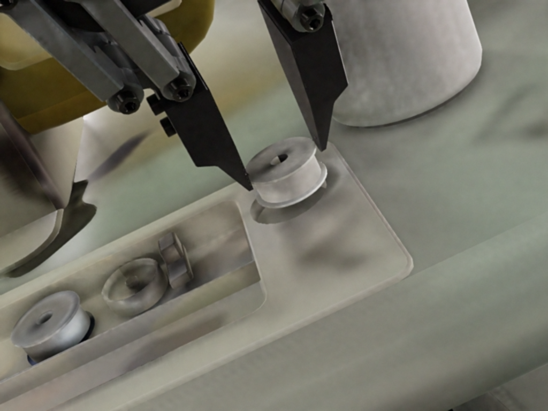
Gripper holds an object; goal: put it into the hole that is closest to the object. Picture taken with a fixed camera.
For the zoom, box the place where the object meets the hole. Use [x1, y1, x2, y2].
[210, 90, 390, 270]
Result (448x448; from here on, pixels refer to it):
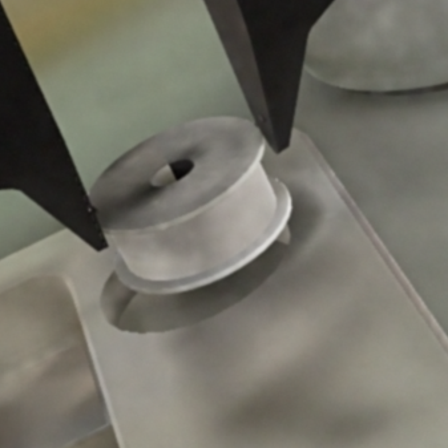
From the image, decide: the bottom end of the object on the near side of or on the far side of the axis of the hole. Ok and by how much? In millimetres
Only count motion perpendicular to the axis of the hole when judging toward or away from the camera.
3.6 mm to the far side
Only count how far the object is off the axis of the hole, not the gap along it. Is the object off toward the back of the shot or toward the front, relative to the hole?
Toward the back
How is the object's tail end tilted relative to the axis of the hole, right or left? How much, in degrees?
0°
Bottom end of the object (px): (203, 235)
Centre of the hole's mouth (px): (193, 267)
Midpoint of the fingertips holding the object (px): (181, 193)
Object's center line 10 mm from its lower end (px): (174, 175)
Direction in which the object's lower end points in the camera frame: [0.40, 0.78, 0.49]
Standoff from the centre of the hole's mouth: 1.8 mm
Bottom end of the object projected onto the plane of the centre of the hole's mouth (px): (208, 246)
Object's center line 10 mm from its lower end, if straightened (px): (174, 175)
